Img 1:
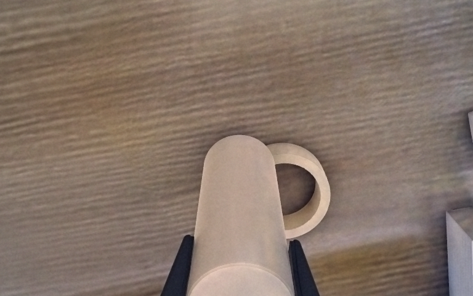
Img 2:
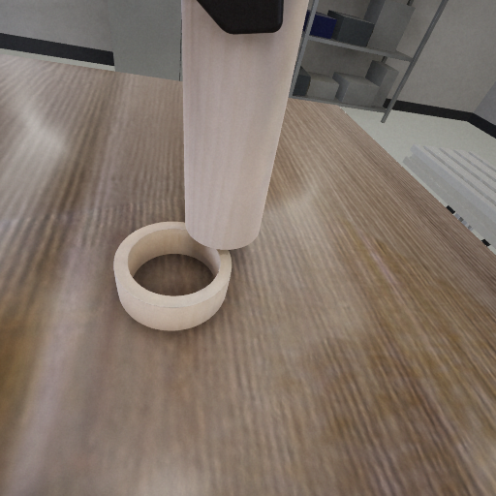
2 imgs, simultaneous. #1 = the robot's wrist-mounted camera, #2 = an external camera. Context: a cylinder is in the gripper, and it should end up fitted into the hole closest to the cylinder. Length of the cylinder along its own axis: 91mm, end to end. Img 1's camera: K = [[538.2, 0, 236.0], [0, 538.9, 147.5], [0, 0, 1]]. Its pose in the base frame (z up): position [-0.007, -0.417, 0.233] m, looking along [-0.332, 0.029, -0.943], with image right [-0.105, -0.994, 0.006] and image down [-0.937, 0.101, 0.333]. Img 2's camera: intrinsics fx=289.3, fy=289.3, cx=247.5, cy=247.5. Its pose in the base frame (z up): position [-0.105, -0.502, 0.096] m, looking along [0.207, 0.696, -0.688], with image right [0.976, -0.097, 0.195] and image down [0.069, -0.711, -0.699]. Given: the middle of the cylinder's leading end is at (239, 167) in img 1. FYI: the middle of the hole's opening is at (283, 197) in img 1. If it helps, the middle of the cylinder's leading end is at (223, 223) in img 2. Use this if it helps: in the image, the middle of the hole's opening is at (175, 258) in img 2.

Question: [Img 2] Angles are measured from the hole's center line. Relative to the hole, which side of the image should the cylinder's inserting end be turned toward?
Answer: Left

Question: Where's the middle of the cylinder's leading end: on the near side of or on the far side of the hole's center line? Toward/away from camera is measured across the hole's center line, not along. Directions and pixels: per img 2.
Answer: far side

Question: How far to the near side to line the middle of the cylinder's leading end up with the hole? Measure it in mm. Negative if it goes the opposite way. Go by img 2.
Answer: 19

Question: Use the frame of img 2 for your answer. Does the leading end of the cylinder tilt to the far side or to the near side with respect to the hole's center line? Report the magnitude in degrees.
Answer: 0°
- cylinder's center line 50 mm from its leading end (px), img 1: (240, 229)
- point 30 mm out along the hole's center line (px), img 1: (290, 230)
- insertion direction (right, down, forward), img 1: [-0.01, -0.33, 0.94]
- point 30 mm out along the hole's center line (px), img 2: (178, 189)
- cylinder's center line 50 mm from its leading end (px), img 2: (236, 92)
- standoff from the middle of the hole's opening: 3 mm
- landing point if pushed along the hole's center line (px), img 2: (221, 229)
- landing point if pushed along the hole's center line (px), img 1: (239, 165)
